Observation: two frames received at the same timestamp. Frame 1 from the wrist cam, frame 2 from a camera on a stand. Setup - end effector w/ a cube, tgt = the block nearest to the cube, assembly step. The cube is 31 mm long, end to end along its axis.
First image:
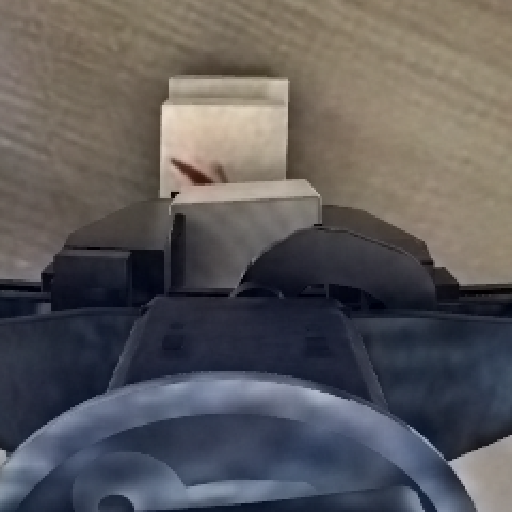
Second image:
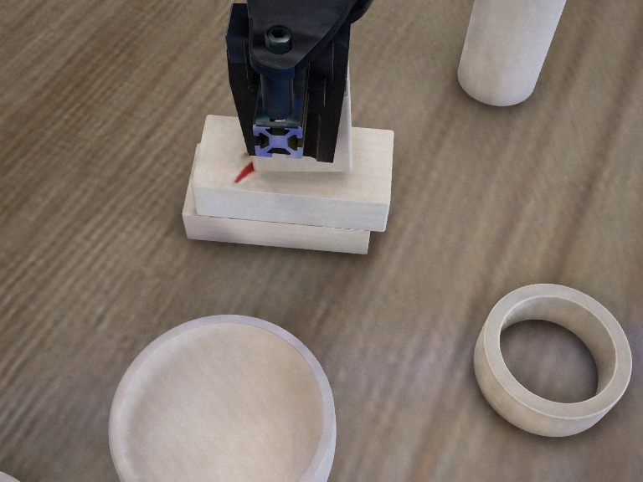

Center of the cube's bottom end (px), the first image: (244, 246)
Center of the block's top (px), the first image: (221, 232)
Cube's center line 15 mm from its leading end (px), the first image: (243, 259)
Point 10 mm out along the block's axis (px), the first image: (219, 243)
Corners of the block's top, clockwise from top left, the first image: (160, 101), (289, 105), (278, 353), (156, 348)
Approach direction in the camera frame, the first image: [0.01, -0.05, 1.00]
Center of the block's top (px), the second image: (295, 156)
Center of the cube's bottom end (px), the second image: (303, 136)
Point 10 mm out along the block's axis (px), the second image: (294, 135)
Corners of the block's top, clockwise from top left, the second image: (206, 112), (394, 129), (390, 204), (189, 185)
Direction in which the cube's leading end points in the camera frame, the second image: [0.06, 0.55, 0.84]
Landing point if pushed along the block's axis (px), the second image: (303, 143)
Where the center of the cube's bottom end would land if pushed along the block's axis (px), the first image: (244, 242)
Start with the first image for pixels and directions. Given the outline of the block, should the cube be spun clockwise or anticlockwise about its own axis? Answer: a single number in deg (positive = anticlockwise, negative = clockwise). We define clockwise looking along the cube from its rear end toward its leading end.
-2.9
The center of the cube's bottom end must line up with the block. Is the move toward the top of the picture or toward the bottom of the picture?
Up
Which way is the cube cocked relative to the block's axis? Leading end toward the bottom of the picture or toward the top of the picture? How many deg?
Down, 5.0°
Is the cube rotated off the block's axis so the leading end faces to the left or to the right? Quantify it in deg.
Left, 0.1°
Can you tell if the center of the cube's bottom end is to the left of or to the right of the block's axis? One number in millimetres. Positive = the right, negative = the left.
+5
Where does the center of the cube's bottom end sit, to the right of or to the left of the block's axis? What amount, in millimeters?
Right, 5 mm
